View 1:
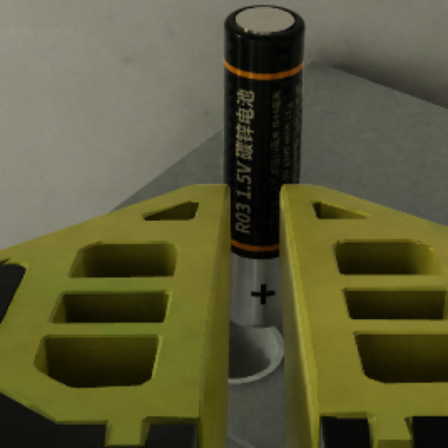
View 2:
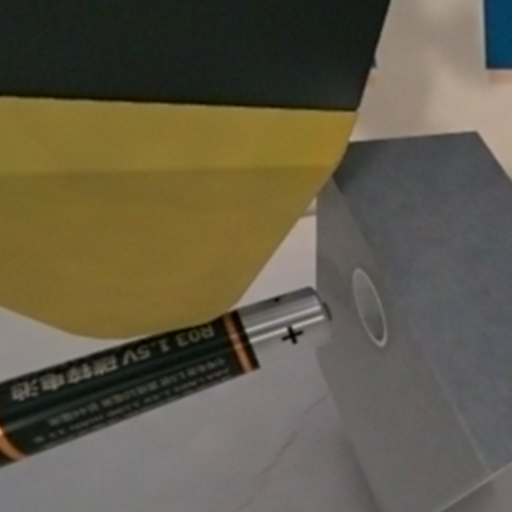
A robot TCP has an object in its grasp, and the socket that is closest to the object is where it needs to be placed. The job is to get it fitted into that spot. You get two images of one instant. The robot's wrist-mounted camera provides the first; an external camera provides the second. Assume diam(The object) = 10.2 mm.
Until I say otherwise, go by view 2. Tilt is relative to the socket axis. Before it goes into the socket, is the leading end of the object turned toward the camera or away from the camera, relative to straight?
toward

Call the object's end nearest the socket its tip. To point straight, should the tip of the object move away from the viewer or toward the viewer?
away

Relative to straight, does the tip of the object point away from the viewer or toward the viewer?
toward

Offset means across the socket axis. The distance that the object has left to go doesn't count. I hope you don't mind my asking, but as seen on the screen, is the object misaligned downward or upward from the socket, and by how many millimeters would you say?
Upward, 1.5 mm

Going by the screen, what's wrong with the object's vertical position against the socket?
It's high

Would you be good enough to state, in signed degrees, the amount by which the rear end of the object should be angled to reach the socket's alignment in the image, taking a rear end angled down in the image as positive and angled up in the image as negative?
-3°

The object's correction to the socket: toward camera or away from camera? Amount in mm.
Toward camera, 3.0 mm.

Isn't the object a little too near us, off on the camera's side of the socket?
No
